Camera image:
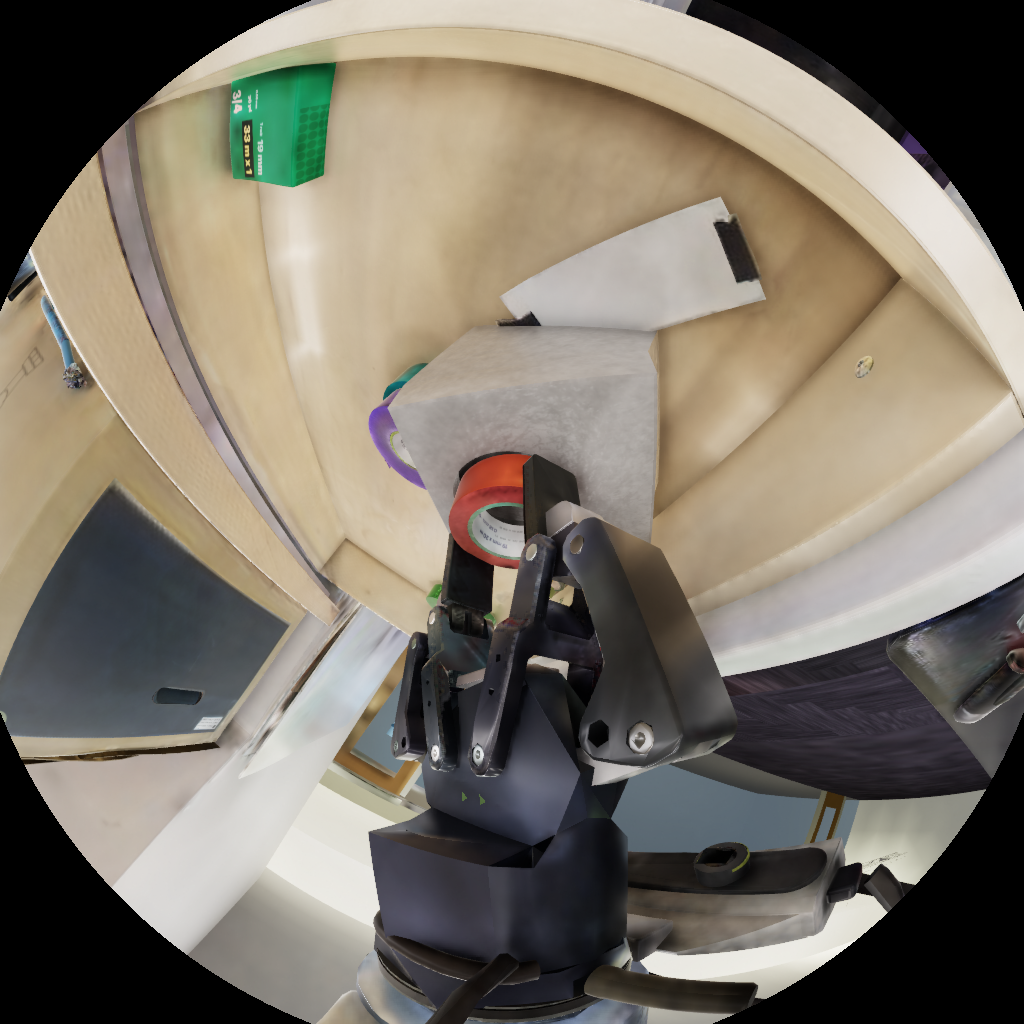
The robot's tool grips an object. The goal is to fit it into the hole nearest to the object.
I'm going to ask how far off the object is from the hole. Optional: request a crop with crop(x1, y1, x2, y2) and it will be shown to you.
crop(380, 350, 610, 580)
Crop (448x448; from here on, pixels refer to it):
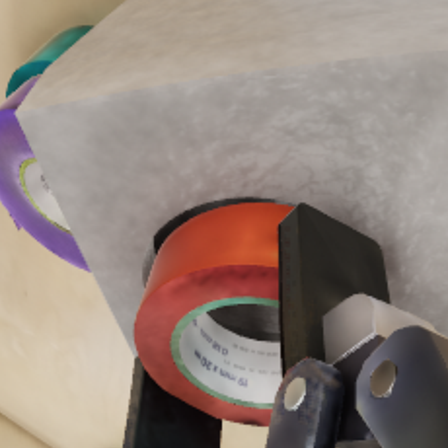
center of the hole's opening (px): (257, 291)
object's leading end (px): (267, 293)
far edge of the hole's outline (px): (245, 364)
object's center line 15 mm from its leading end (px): (259, 344)
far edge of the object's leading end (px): (254, 365)
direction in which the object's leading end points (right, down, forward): [0.12, -0.73, 0.67]
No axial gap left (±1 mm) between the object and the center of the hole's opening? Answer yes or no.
yes
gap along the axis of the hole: 0.9 mm
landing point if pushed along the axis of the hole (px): (267, 290)
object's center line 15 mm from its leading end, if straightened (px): (258, 343)
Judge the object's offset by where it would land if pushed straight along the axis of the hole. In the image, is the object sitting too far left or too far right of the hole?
Right
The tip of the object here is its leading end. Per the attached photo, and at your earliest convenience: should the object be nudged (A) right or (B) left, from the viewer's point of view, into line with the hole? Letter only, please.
B
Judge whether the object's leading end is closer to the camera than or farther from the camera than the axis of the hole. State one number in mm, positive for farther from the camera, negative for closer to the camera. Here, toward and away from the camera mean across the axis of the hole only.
-0.7
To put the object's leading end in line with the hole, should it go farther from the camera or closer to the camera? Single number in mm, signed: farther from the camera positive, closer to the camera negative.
0.7
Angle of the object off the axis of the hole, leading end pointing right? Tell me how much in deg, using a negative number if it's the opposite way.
-0.5
